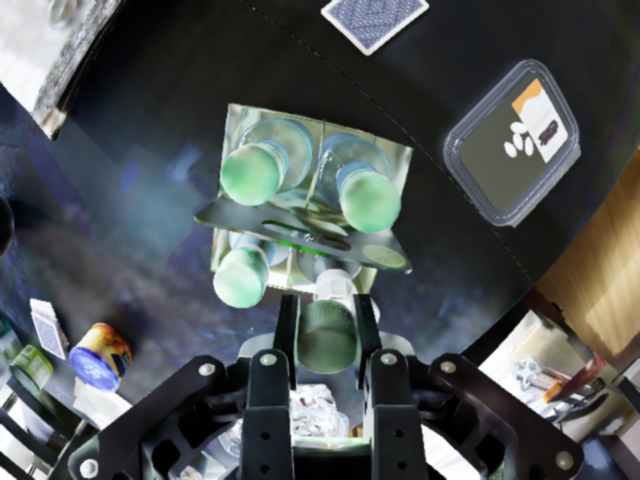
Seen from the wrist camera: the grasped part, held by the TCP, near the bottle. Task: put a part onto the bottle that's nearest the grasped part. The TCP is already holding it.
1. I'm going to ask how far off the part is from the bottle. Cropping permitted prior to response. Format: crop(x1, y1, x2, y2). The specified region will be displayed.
crop(250, 240, 400, 390)
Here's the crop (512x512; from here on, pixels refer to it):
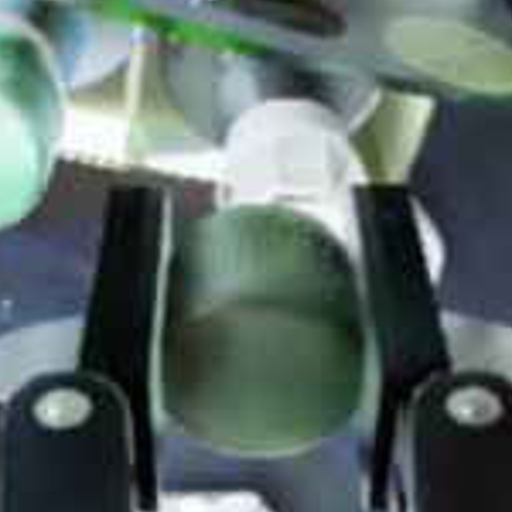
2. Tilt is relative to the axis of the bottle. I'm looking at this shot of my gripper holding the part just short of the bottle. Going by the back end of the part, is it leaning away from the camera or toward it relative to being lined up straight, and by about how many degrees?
Toward the camera, 4°
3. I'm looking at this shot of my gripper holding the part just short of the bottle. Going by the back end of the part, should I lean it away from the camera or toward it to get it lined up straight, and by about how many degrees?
Away from the camera, 4°
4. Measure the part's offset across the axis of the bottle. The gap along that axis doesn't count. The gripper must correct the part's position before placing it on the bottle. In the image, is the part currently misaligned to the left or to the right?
To the left
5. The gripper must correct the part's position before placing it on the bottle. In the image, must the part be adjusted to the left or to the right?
To the right
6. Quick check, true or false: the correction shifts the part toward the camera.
False
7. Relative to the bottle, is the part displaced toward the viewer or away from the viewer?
Toward the viewer
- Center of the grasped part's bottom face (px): (259, 285)
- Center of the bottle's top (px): (296, 242)
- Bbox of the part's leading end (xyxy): [162, 202, 355, 360]
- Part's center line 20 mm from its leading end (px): (262, 383)
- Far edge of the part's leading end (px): (265, 360)
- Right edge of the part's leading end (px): (356, 278)
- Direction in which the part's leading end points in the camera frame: [0.00, -0.32, 0.95]
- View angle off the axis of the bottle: 36°
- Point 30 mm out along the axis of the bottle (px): (310, 383)
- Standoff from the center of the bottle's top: 17.0 mm
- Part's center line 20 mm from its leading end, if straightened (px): (264, 392)
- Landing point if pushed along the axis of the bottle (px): (256, 212)
